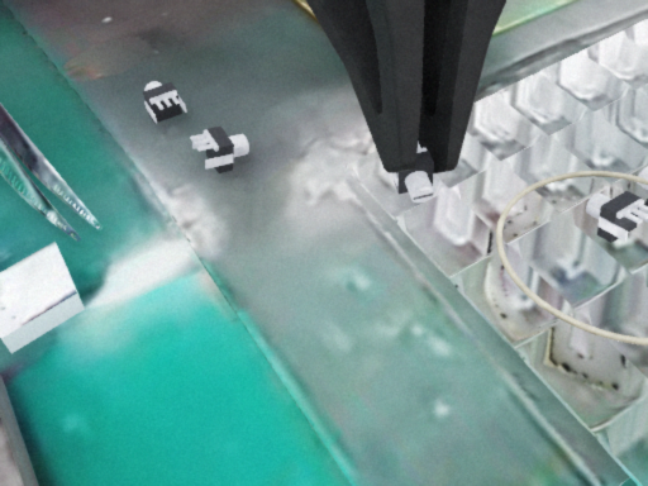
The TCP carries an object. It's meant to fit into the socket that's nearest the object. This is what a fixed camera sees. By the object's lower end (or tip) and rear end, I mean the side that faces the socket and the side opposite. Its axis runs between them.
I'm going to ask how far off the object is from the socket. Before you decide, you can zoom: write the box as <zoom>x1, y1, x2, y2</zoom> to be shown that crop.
<zoom>260, 80, 500, 320</zoom>
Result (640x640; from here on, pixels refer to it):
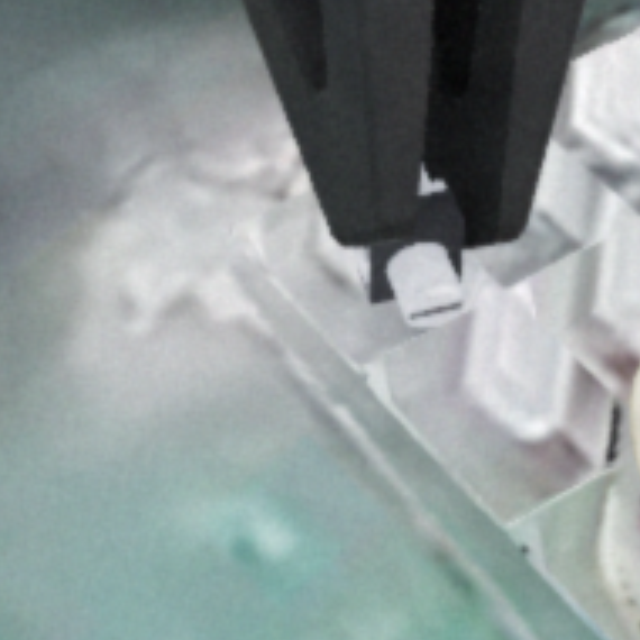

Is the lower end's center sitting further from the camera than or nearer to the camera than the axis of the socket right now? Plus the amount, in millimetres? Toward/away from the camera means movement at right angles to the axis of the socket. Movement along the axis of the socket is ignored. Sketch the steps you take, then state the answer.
Lower end at [408, 277], socket at [365, 261]
Gap along the axis ≈ 1.6 mm
Pushed straight in, it lands at [407, 288]
Its miss has a component of 23.8 px nearer to the camera
Scale that way ≈ 6.75 px/mm
Offset = 23.8 / 6.75 = 3.5 mm
So: 3.5 mm nearer

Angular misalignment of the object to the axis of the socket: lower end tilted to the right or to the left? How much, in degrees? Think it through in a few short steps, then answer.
Lower end at [408, 277]
10 mm back along its center line: [411, 212]
If it were straight, that would be at [416, 205]
The difference has a component of 4.6 px to the left
At about 10.2 px/mm, that's 4.6 / 10.2 = 0.5 mm
Its rear end leans asin(0.5 / 10) = 3° that way, so its lower end points to the right
So: 3 degrees right

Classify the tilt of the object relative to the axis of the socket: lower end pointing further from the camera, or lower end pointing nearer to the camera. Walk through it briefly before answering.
If it were straight, the object would be seen about 45° from end-on
It's seen about 40° from end-on
Its rear end leans 45 - 40 = 5° nearer to the camera, so its lower end points further from the camera
So: Further
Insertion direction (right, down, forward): [0.02, 0.65, 0.76]
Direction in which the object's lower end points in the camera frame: [0.08, 0.57, 0.82]
